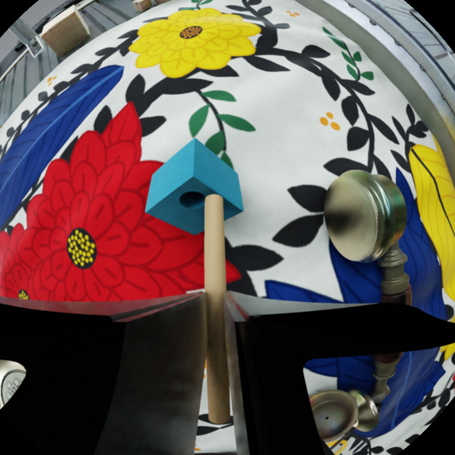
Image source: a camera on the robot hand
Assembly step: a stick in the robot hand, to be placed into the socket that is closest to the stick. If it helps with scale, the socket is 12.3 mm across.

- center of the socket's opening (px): x=192, y=200
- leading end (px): x=213, y=198
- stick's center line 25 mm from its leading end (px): x=214, y=255
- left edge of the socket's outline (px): x=179, y=200
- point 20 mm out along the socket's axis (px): x=192, y=241
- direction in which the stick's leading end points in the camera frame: [-0.03, -0.91, 0.42]
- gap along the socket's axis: 2 mm
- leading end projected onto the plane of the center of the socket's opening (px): x=213, y=195
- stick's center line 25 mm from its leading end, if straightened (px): x=217, y=253

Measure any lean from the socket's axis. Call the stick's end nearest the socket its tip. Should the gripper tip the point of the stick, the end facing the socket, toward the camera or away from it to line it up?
Away from it

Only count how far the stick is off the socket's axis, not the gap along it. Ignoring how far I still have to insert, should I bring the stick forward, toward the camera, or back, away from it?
I should bring it back.

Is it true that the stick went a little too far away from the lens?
No

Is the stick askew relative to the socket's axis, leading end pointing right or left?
right

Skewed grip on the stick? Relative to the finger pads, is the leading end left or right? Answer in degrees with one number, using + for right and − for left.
0
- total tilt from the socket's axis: 6 degrees
